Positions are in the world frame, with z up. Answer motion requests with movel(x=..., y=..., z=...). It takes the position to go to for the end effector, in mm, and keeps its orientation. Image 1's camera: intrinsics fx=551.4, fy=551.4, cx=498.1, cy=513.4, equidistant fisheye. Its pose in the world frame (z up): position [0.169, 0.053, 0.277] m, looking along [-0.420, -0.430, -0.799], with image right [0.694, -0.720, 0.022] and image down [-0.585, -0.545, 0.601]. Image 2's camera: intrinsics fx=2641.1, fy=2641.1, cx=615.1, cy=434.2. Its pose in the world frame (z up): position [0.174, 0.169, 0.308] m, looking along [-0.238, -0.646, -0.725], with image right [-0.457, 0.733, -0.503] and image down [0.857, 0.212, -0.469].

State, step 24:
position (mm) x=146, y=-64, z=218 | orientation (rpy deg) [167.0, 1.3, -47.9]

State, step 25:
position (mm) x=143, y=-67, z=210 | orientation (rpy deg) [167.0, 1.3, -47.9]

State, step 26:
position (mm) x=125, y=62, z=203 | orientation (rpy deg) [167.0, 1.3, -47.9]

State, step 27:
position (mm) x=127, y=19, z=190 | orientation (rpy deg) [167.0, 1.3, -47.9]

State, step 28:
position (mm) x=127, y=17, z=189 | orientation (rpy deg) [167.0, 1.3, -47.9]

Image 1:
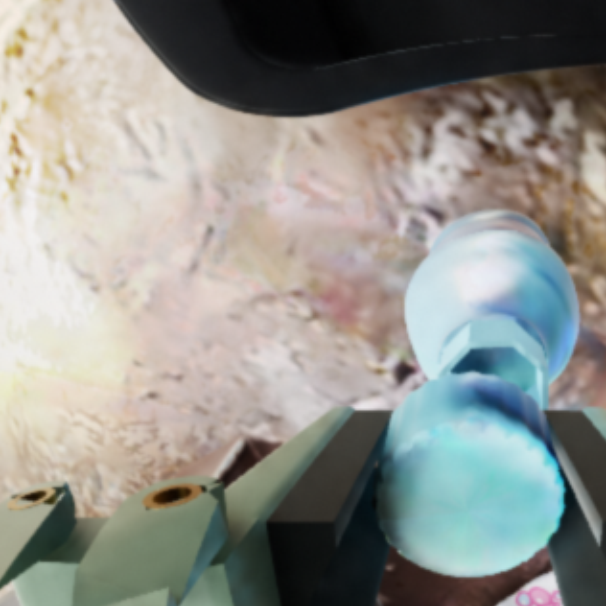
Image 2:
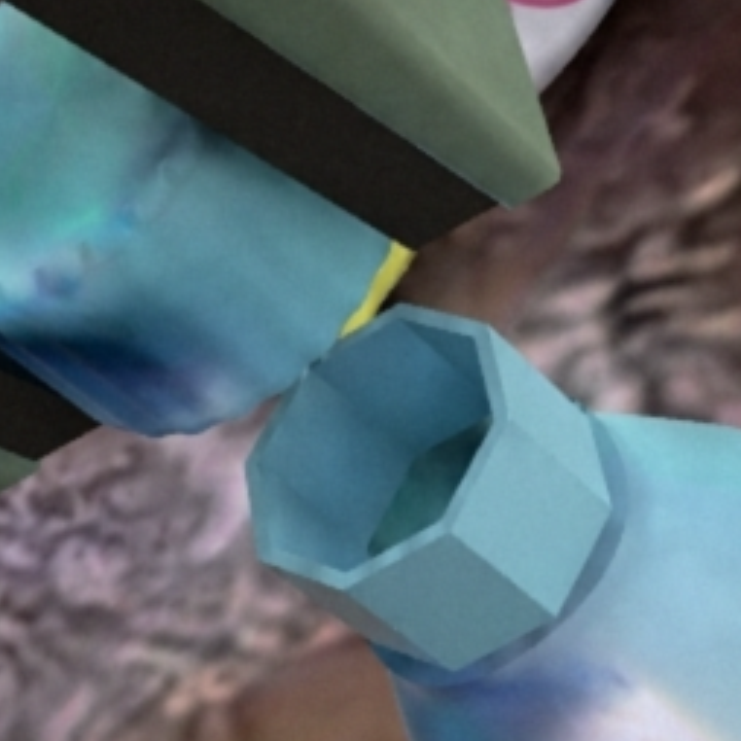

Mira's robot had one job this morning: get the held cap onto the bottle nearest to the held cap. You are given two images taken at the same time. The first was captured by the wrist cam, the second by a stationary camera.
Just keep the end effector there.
movel(x=127, y=17, z=189)
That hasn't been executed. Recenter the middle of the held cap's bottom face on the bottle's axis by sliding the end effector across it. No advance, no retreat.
movel(x=131, y=13, z=189)
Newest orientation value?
[167.0, 1.3, -47.9]
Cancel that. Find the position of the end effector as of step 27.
x=127, y=19, z=190
